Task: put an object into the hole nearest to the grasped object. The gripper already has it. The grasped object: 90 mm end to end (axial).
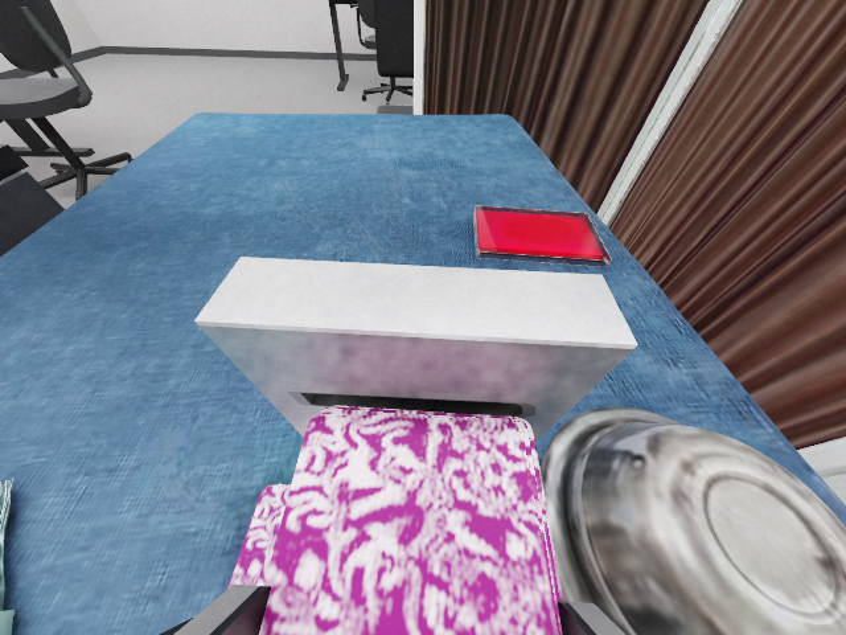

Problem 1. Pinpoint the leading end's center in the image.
(424, 412)
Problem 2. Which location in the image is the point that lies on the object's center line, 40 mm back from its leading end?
(415, 610)
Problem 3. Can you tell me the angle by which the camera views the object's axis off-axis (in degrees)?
70.3 degrees
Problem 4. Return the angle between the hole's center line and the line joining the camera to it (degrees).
67.2 degrees
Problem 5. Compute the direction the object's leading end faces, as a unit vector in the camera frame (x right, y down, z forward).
[0.05, -0.79, 0.61]
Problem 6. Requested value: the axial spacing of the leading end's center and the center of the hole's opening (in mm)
2.1 mm
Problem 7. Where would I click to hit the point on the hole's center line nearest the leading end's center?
(412, 411)
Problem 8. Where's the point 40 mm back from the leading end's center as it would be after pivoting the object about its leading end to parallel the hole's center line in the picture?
(414, 611)
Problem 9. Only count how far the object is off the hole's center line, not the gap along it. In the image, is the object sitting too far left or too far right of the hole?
Right
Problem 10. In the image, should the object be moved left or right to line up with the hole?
Left
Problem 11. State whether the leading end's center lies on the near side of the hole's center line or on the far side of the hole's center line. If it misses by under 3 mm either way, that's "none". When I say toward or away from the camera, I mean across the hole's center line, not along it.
none
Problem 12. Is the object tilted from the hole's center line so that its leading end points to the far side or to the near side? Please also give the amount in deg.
near side, 1.8 degrees
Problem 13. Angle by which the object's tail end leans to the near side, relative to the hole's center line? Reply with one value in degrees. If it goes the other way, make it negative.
-1.8
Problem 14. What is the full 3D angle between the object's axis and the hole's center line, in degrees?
1.8 degrees
